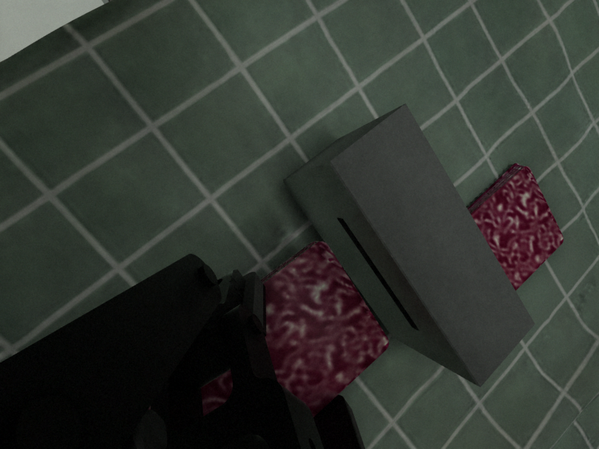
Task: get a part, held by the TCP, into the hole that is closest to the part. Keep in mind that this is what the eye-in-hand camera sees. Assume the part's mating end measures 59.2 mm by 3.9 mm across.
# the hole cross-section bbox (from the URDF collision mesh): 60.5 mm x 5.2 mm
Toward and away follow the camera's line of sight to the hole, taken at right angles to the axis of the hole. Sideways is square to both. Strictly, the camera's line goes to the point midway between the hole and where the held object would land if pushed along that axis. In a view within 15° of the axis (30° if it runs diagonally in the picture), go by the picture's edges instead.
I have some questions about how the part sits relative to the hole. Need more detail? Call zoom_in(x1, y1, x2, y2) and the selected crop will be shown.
zoom_in(240, 190, 460, 410)
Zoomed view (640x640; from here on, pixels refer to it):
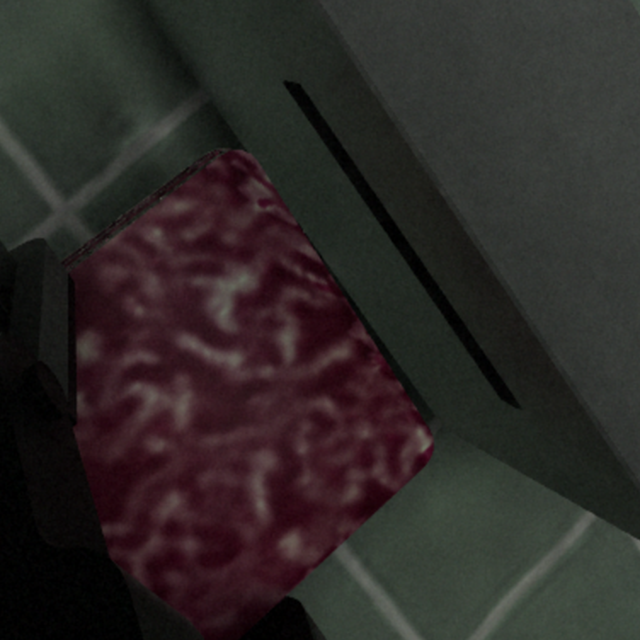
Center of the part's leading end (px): [343, 298]
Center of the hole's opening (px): [406, 251]
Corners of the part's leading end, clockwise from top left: [241, 141], [252, 144], [437, 442], [422, 432]
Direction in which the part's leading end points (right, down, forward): [0.79, -0.57, 0.24]
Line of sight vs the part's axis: 75°
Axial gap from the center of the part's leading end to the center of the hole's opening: 10 mm
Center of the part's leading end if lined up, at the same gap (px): [355, 297]

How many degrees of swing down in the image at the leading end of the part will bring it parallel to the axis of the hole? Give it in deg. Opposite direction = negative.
-3

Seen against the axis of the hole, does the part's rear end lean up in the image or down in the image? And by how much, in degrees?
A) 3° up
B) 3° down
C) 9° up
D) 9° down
A

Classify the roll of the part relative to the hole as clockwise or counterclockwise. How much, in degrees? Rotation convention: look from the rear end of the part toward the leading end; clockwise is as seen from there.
3° clockwise

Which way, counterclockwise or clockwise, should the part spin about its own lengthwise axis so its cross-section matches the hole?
Counterclockwise

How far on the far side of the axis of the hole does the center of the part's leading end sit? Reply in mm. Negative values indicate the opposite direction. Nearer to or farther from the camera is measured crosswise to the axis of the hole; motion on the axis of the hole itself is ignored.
+5

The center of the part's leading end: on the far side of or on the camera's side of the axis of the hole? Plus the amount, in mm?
5 mm to the far side
